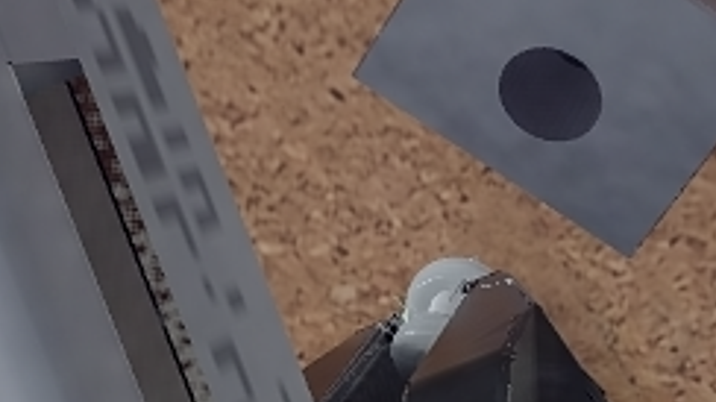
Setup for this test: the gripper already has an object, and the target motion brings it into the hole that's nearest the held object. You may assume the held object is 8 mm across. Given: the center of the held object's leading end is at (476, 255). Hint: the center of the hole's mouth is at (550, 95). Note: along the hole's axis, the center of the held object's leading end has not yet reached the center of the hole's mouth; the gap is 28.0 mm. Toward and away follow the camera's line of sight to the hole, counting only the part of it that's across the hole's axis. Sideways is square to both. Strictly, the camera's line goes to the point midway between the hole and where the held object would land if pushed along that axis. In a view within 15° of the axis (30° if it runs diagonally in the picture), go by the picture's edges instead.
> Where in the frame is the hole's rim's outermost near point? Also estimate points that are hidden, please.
(572, 55)
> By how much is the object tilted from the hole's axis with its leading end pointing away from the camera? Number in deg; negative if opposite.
+17
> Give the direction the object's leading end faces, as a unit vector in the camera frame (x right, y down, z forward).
[0.01, -0.31, 0.95]
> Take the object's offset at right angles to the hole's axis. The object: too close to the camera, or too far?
Too close
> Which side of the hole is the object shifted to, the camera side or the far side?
The camera side, 0.8 mm.
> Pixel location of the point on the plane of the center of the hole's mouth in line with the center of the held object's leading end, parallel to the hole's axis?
(567, 96)
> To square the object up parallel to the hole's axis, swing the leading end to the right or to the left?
right
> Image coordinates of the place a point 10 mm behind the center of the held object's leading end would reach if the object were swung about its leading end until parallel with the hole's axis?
(438, 321)
